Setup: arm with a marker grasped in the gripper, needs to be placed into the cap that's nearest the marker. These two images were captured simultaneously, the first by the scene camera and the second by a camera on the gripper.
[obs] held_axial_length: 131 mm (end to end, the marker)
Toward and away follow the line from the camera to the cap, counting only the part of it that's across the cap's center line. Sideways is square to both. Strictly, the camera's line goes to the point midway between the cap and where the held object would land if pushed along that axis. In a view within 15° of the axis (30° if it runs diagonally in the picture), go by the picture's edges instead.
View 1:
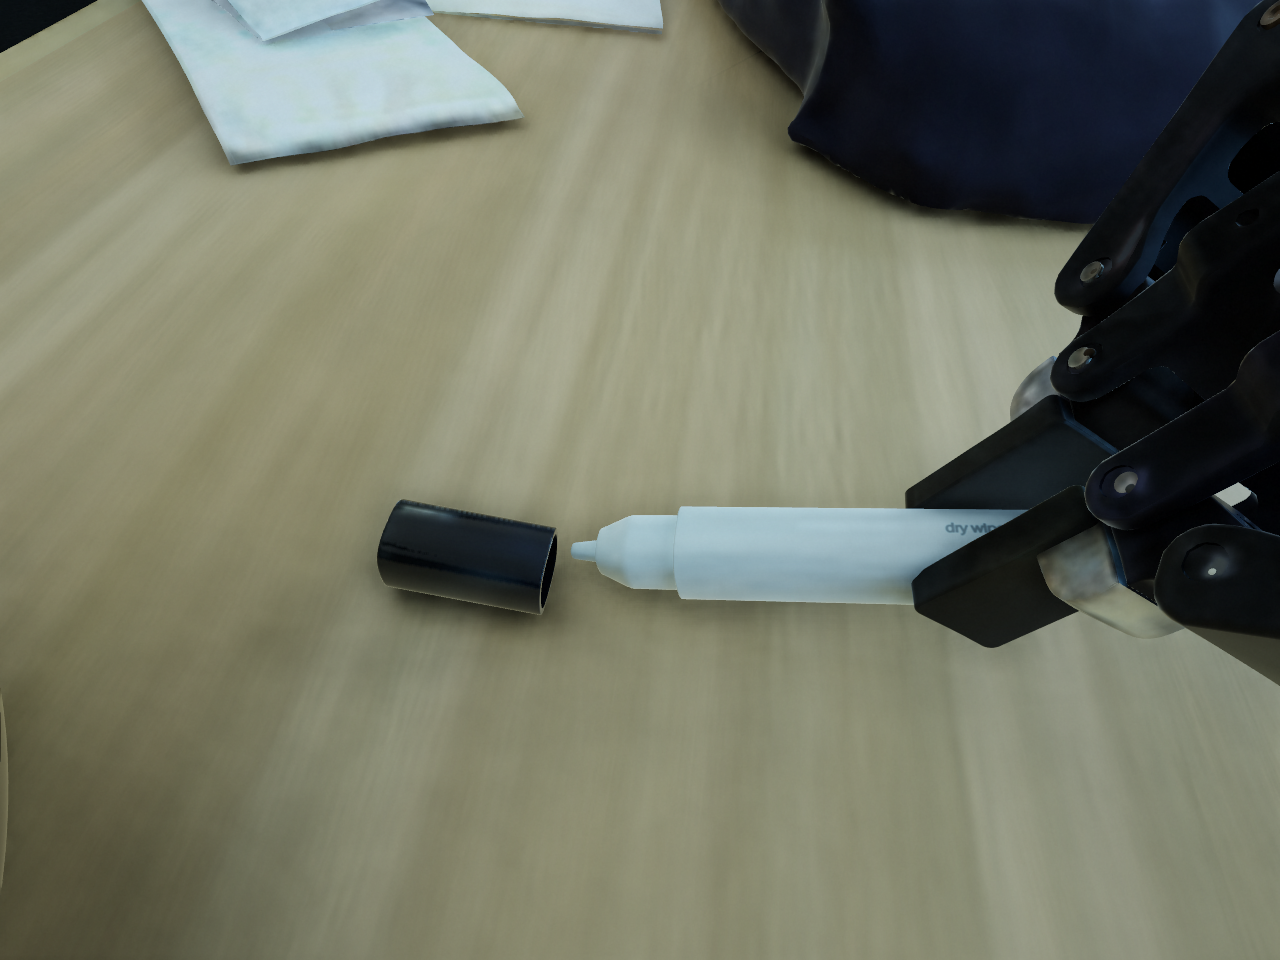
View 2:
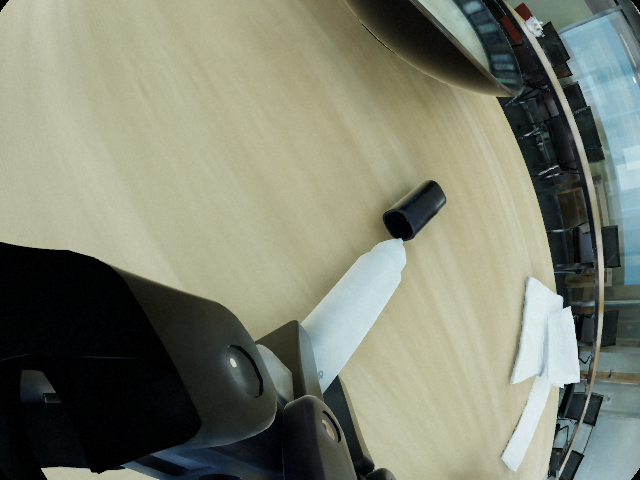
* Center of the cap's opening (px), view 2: (398, 225)
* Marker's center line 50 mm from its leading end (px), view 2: (349, 309)
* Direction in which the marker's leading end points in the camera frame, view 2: [0.57, -0.49, 0.66]
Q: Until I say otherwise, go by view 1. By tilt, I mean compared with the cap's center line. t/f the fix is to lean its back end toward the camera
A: false
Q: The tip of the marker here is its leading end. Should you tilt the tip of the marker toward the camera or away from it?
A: toward
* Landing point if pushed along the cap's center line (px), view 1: (555, 547)
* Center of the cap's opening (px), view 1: (549, 571)
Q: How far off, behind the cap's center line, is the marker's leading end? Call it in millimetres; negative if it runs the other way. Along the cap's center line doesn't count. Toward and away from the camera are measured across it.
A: 3.1
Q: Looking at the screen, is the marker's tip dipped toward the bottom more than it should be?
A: Yes
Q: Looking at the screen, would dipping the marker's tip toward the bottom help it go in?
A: No
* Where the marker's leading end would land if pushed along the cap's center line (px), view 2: (404, 236)
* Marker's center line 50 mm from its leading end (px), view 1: (798, 554)
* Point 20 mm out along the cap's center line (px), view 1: (638, 588)
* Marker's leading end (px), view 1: (570, 550)
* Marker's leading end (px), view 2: (400, 240)
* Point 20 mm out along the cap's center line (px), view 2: (373, 248)
